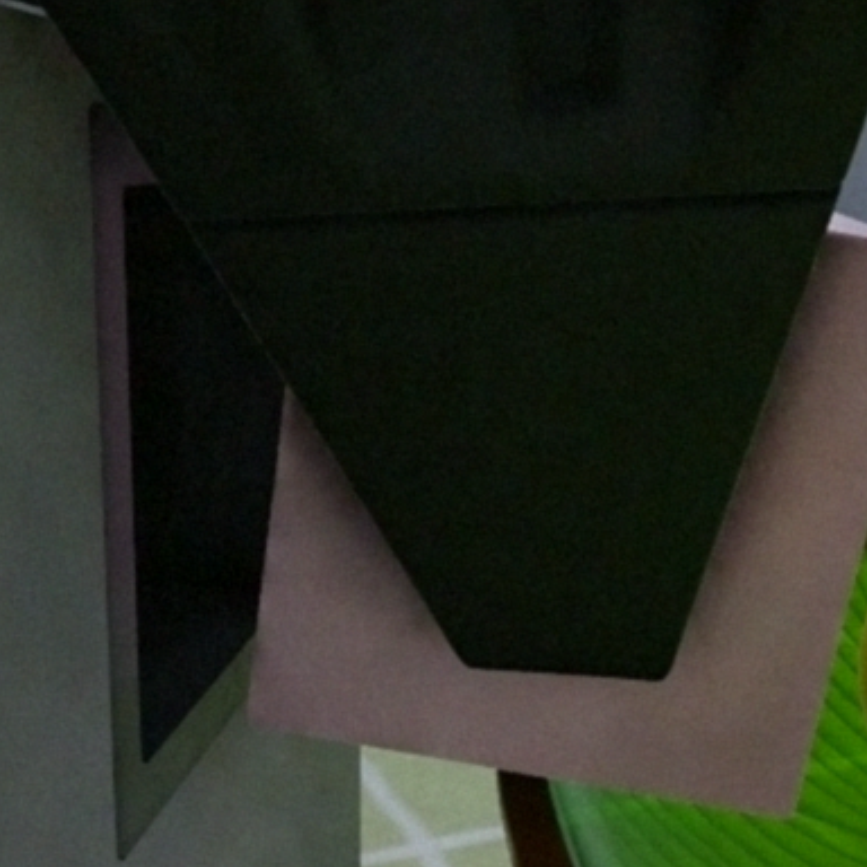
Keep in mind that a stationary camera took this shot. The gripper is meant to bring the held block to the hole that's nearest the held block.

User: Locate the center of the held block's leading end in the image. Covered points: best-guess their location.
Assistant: (304, 399)

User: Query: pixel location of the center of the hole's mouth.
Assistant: (224, 436)

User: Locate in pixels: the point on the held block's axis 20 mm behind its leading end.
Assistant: (591, 442)

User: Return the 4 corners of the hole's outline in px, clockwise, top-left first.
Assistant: (121, 179), (287, 183), (291, 602), (141, 766)

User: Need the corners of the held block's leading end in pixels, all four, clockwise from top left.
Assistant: (300, 154), (360, 143), (307, 553), (233, 724)

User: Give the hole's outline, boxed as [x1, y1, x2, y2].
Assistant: [121, 179, 291, 766]

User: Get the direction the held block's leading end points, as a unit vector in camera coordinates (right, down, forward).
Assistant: [-0.98, -0.15, 0.10]

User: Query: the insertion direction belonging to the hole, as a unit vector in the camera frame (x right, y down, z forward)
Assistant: [-0.96, -0.05, 0.26]

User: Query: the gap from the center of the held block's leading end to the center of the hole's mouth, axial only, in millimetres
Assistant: 6.2

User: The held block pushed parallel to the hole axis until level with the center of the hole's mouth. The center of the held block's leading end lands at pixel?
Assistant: (221, 396)

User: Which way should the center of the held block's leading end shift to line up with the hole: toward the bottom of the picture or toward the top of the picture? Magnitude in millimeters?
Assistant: 2.9 mm down

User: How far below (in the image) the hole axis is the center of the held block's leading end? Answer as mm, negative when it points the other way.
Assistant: -2.9

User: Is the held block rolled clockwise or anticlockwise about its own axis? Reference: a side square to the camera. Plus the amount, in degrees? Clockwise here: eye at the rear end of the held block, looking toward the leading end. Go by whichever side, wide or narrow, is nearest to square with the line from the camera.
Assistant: 13° anticlockwise

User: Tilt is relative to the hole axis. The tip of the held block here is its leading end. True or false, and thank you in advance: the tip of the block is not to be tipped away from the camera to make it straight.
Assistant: False

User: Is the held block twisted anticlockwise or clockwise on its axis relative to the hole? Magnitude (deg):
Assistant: 3° anticlockwise

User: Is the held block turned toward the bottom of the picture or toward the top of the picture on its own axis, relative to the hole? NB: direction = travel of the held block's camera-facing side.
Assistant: down

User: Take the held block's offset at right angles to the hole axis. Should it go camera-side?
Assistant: No.

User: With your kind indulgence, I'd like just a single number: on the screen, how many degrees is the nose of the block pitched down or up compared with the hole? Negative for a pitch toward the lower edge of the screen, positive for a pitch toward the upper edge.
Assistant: +6°

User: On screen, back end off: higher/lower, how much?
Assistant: Lower, 6°

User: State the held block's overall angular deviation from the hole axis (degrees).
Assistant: 11
